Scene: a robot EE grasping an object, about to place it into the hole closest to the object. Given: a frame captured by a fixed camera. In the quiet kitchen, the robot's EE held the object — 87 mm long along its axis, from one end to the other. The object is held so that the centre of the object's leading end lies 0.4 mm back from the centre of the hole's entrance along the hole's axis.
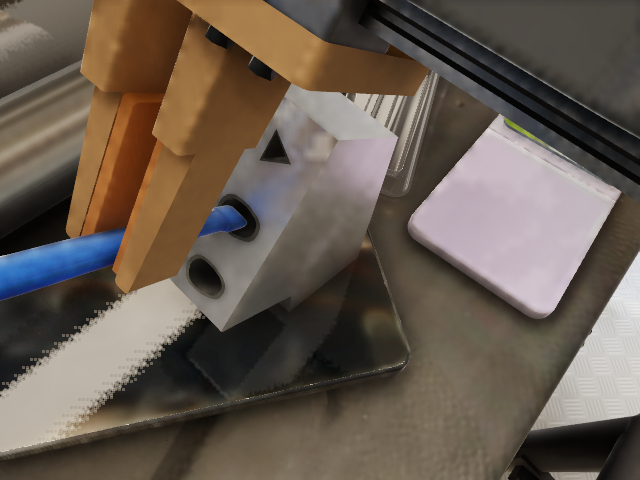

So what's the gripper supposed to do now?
It's lined up and straight, so guide it straight in.
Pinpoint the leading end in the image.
(239, 214)
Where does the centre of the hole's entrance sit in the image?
(237, 219)
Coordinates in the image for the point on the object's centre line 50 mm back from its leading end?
(80, 256)
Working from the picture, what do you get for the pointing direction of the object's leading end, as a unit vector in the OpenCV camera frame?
[0.50, -0.21, 0.84]
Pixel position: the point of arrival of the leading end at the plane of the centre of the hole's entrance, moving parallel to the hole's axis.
(240, 214)
